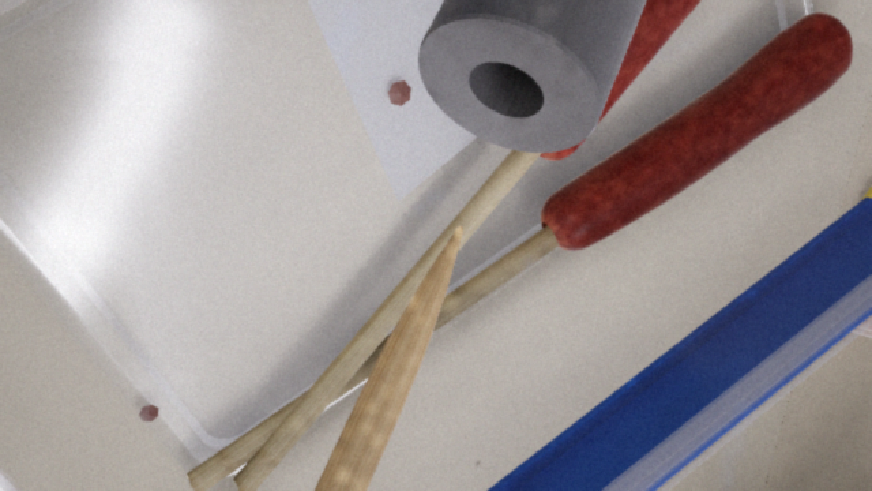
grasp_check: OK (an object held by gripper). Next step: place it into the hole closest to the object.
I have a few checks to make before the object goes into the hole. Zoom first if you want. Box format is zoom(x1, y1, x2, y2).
zoom(270, 0, 750, 480)
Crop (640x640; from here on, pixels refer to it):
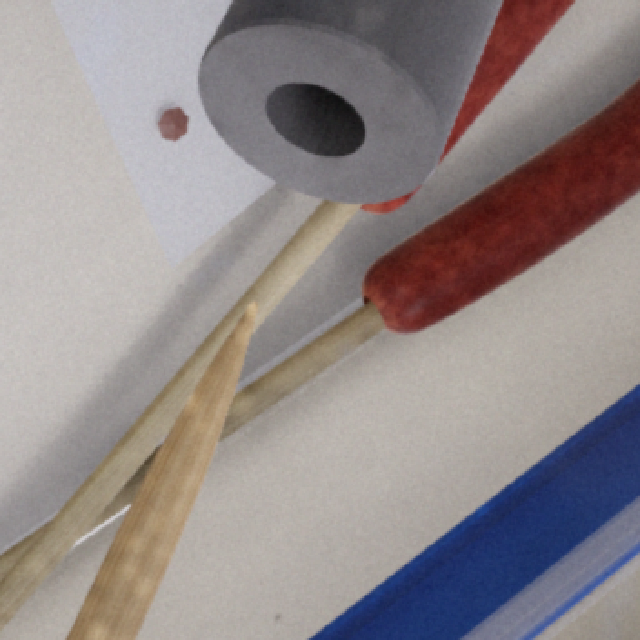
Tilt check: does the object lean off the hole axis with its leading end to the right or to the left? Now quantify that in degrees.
0°
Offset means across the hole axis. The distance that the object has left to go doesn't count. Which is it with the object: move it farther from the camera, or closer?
Move it closer to the camera, 4.6 mm.
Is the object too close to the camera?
No.
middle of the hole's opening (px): (315, 120)
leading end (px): (257, 298)
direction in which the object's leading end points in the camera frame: [0.38, -0.80, 0.46]
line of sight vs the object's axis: 61°
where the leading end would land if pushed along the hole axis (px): (322, 156)
